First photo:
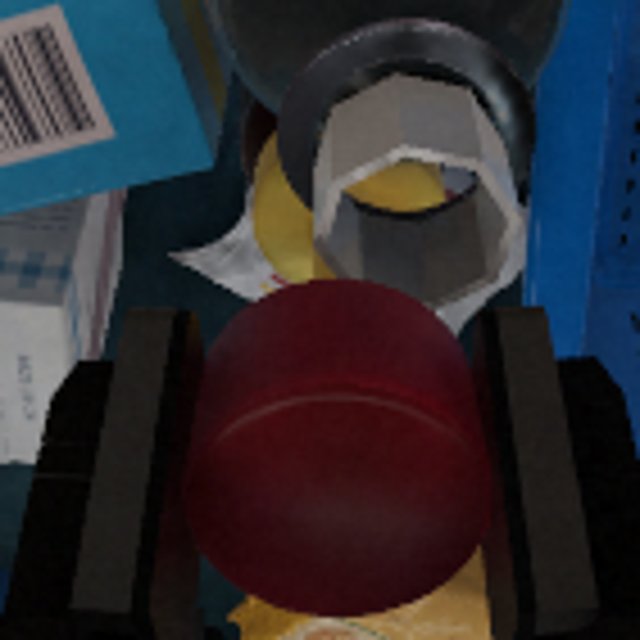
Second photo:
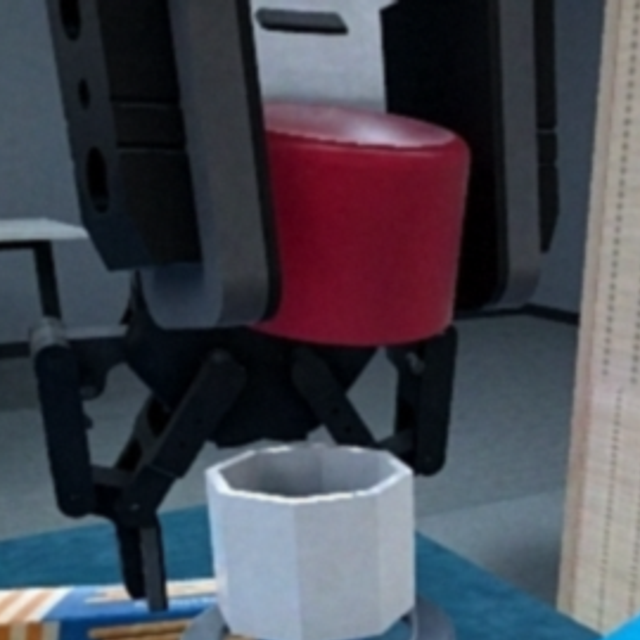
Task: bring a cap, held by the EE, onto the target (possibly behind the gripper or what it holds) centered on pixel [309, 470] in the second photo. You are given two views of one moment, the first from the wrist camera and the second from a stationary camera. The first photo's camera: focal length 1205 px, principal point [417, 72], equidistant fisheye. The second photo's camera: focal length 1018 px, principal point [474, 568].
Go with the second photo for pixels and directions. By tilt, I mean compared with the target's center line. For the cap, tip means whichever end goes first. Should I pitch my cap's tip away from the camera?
No.
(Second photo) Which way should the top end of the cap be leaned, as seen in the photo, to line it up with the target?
Left
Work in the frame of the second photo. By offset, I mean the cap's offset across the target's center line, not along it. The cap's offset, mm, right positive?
3.8 mm
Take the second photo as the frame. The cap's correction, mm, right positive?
-3.8 mm
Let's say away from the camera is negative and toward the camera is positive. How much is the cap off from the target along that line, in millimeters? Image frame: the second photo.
-13.0 mm
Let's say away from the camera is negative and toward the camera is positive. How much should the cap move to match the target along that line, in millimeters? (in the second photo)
+13.0 mm
